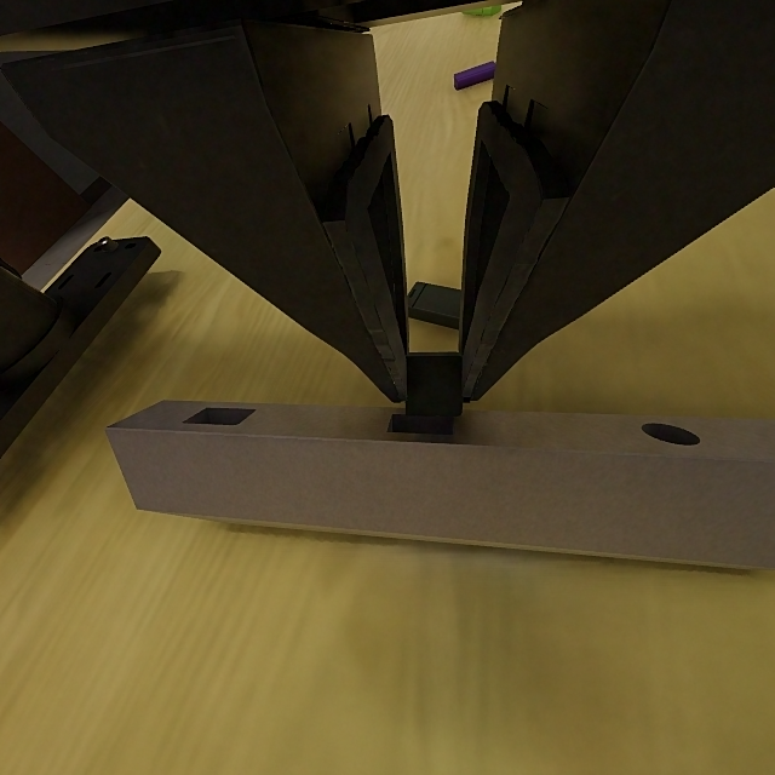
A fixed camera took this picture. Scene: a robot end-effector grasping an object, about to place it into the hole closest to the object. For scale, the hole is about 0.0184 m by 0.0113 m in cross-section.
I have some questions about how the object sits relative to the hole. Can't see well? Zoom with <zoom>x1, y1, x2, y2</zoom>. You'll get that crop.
<zoom>340, 310, 500, 470</zoom>
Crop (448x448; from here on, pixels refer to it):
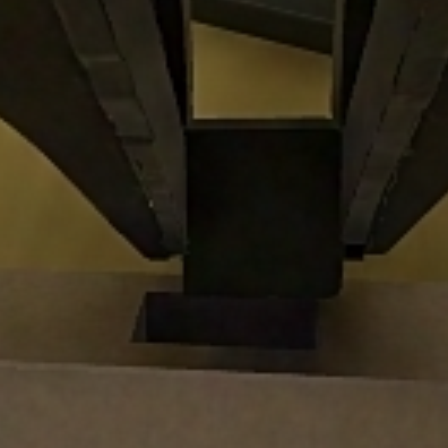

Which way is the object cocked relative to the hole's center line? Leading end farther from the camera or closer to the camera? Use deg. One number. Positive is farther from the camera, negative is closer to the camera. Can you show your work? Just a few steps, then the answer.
Leading end at [261, 285]
10 mm back along its center line: [261, 194]
If it were straight, that would be at [263, 197]
The difference has a component of 3.3 px farther from the camera
At about 3.2 px/mm, that's 3.3 / 3.2 = 1.0 mm
Its tail end leans asin(1.0 / 10) = 6° that way, so its leading end points closer to the camera
Answer: -6

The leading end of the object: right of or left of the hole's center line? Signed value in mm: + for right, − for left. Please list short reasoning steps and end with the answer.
Leading end at [261, 285], hole at [227, 318]
Gap along the axis ≈ 0.8 mm
Pushed straight in, it lands at [261, 291]
Its miss has a component of 32.8 px right
Scale that way ≈ 9.66 px/mm
Offset = 32.8 / 9.66 = 3.4 mm
Answer: 3.4

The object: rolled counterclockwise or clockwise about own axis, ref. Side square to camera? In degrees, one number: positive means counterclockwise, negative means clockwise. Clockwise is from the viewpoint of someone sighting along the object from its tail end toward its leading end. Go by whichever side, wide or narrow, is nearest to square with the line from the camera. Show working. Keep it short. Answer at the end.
Across its leading end, its midline runs from [186, 284] to [337, 286]
Square to the camera, that would run from [186, 284] to [337, 286]
So it's rolled about 0°
Answer: 0

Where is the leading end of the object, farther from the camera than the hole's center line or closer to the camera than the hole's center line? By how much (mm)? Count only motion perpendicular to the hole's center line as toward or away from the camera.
Farther, 6.5 mm

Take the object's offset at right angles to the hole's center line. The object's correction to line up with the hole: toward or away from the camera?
Toward

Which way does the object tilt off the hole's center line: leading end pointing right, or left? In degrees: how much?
Right, 1°
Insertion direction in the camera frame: [0.03, 0.93, 0.35]
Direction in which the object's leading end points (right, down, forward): [0.04, 0.97, 0.25]
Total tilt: 6°
